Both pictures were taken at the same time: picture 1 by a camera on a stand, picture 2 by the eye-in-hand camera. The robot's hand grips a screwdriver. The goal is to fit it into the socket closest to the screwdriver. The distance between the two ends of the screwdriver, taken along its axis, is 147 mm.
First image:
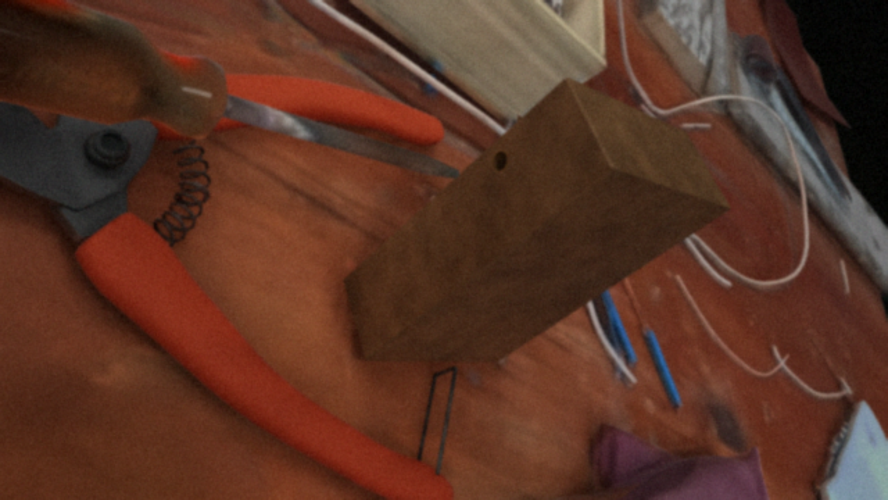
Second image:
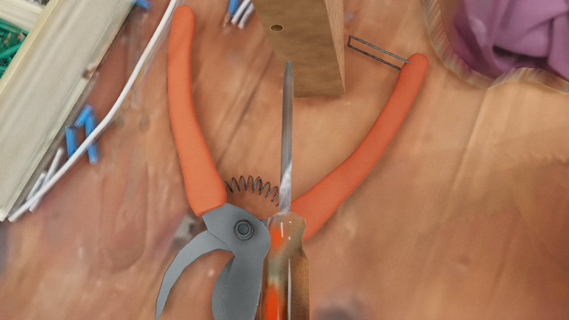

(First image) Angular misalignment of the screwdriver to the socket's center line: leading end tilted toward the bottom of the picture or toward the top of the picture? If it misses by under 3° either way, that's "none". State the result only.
none
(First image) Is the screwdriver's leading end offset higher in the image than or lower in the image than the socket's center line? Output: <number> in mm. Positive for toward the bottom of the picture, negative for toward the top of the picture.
6.2
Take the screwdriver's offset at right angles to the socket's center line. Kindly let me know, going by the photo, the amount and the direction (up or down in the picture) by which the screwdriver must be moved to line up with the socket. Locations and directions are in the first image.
Up, 6.2 mm
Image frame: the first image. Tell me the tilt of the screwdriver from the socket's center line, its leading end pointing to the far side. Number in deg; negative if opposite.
1
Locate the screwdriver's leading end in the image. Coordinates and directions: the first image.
[455, 173]
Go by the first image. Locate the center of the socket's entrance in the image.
[500, 161]
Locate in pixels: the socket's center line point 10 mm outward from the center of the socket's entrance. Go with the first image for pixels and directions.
[474, 153]
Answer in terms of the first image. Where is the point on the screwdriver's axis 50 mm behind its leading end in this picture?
[286, 125]
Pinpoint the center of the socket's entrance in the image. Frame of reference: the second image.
[276, 28]
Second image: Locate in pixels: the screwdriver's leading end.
[288, 62]
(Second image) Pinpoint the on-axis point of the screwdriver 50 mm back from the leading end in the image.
[286, 175]
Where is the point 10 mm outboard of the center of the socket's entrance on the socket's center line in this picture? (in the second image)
[276, 48]
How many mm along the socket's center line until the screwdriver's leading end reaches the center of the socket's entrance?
14.8 mm
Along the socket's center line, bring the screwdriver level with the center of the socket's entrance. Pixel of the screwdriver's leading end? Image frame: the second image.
[289, 32]
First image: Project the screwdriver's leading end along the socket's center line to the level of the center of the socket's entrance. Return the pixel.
[495, 184]
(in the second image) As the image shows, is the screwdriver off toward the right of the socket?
Yes
